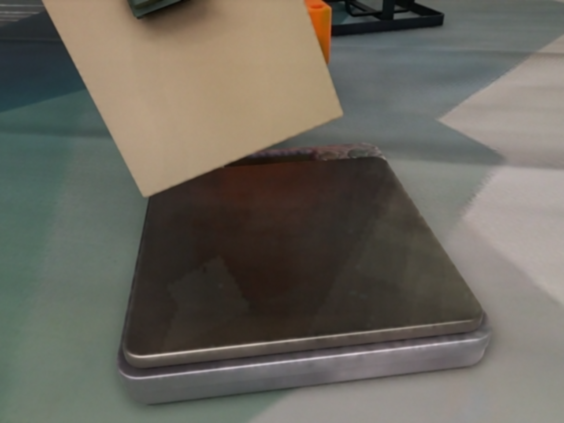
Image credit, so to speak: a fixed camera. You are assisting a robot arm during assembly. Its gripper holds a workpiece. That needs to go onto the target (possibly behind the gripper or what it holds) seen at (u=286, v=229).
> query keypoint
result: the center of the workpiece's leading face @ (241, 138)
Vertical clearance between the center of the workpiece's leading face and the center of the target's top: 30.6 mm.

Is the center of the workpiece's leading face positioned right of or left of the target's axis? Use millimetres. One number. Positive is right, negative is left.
-13.7

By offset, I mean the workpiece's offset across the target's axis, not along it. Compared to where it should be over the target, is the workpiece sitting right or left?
left

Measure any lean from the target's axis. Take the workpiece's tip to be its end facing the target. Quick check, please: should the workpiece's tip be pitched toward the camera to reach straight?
No

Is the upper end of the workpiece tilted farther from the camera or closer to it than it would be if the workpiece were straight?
farther

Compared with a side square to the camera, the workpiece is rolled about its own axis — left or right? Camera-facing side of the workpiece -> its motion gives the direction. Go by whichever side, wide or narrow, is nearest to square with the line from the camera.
left

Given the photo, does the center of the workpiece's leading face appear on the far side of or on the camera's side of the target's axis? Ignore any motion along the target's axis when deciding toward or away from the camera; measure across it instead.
far side

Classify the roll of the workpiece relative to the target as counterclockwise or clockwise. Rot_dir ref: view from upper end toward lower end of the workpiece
counterclockwise

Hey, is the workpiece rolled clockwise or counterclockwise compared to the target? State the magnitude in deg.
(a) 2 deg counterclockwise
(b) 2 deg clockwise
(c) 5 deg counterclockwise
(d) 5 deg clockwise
a

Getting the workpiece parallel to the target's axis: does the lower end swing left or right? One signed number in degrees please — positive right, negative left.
-19
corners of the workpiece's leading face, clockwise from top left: (169, 154), (312, 95), (345, 116), (143, 199)
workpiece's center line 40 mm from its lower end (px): (190, 18)
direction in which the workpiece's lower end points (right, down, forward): [0.37, 0.87, 0.33]
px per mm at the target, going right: 2.9
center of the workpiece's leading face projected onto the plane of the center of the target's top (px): (247, 214)
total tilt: 23 deg
